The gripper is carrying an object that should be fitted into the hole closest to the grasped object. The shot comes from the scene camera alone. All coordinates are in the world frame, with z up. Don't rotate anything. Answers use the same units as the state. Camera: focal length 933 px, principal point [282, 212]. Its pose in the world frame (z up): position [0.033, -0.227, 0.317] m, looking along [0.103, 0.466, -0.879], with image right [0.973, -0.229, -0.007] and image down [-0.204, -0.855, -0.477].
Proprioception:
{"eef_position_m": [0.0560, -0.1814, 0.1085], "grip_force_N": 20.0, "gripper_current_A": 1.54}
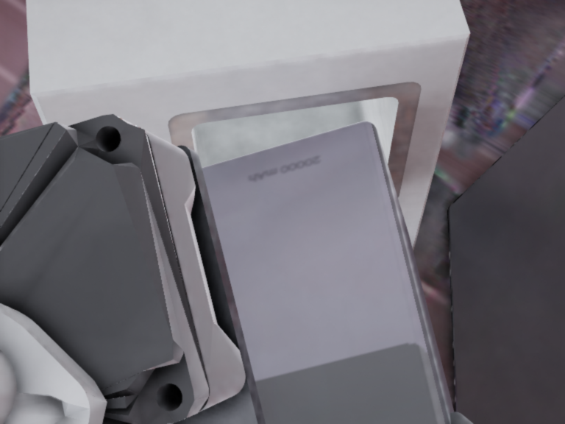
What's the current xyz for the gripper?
[0.0560, -0.1814, 0.1085]

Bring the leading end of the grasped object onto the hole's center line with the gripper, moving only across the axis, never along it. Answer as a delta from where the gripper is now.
[-0.0011, 0.0001, 0.0040]

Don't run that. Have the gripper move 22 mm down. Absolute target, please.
[0.0560, -0.1814, 0.0865]
